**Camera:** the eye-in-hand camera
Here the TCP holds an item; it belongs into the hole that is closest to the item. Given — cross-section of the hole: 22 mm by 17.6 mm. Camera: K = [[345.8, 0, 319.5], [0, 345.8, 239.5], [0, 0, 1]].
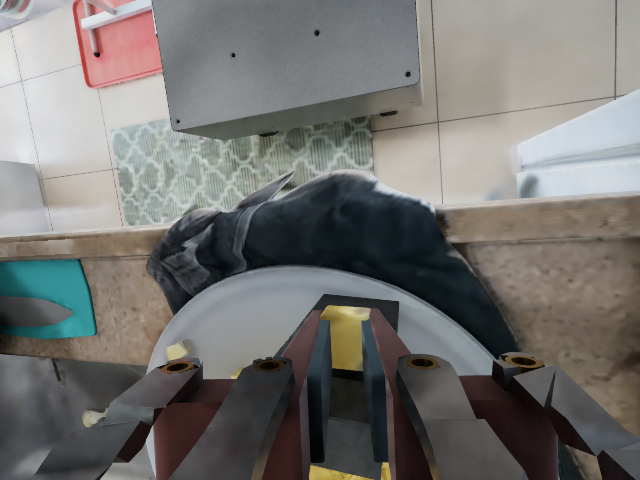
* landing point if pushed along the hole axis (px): (345, 382)
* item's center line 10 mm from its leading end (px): (346, 336)
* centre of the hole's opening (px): (346, 367)
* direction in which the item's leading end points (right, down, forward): [0.02, 0.99, 0.14]
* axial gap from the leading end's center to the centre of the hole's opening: 8.5 mm
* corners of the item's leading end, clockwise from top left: (327, 351), (371, 355), (368, 373), (319, 368)
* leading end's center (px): (346, 361)
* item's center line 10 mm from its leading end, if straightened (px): (347, 336)
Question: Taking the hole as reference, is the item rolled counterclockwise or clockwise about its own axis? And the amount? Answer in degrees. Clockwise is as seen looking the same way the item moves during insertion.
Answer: counterclockwise, 2°
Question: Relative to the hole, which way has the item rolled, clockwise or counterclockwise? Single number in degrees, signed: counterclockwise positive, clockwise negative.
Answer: 2
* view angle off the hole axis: 60°
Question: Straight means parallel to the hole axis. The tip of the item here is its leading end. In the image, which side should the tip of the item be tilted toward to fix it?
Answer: Left
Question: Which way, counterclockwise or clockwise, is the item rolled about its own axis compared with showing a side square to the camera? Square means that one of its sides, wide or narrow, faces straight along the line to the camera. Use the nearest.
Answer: clockwise
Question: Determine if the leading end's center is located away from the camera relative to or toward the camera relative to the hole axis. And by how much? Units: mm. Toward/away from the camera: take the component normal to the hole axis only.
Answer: toward, 10.9 mm
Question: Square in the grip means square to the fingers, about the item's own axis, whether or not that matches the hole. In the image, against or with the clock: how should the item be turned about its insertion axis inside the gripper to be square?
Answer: against the clock
